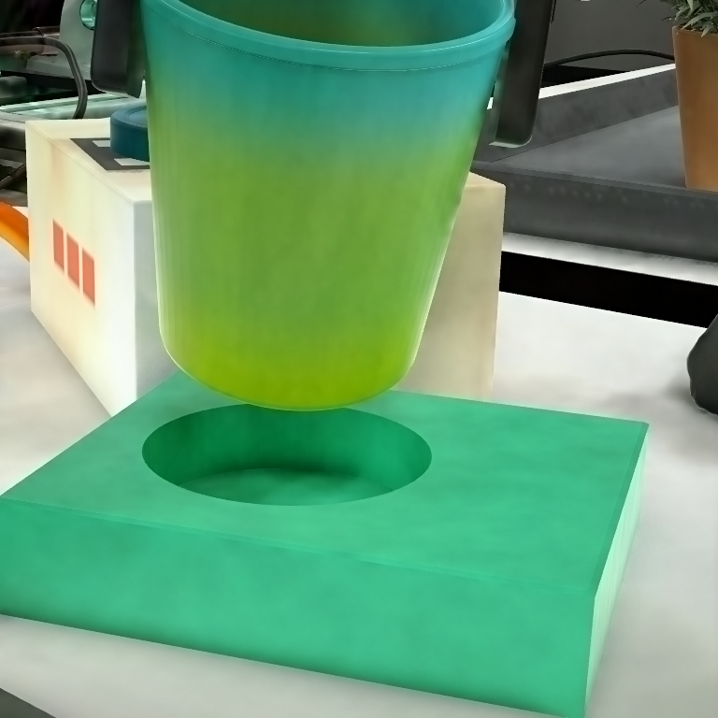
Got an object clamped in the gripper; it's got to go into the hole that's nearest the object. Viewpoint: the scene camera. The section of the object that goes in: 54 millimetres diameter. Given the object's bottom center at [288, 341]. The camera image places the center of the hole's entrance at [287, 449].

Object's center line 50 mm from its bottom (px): [313, 111]
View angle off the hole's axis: 69.3°
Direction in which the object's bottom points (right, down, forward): [-0.12, 0.83, 0.55]
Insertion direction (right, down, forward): [-0.04, 0.96, 0.29]
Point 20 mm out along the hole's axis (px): [289, 353]
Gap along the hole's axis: 20.3 mm
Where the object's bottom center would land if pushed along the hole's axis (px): [286, 436]
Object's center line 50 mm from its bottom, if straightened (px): [294, 90]

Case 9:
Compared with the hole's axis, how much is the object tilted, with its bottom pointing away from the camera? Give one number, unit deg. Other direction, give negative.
+16.4

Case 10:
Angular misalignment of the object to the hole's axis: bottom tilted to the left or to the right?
Left

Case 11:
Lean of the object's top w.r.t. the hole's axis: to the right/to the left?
Right

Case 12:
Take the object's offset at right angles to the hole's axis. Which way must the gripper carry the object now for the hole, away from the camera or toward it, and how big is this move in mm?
Toward the camera, 7.4 mm.

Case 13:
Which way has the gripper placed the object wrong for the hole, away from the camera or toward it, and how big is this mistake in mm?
Away from the camera, 7.4 mm.
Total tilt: 16.9°
